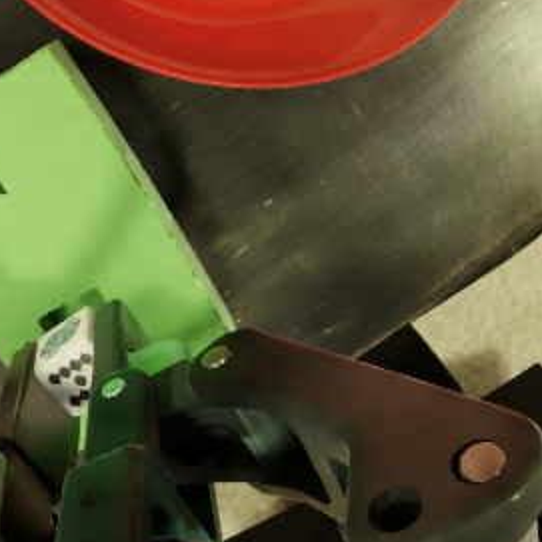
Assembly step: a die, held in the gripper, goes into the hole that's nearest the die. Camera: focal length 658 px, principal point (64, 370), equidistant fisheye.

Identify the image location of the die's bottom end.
(82, 343)
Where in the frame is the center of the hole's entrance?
(84, 330)
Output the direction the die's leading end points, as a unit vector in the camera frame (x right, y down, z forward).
[0.05, -0.54, 0.84]
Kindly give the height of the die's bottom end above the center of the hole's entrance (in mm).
11.5
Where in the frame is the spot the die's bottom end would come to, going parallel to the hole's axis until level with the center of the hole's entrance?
(83, 321)
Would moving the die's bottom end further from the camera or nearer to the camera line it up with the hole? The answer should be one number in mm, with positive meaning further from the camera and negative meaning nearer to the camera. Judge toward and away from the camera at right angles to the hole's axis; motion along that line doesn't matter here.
2.7
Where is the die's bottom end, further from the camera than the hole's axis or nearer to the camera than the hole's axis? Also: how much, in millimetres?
2.7 mm nearer
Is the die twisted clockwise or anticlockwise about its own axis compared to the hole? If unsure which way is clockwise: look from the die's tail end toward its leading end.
Anticlockwise
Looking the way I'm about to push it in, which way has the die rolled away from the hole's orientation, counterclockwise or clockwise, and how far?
Counterclockwise, 5°.
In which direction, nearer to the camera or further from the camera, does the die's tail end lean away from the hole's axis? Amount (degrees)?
1° further
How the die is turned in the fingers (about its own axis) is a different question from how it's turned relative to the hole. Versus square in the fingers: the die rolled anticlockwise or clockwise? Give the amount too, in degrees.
6° anticlockwise
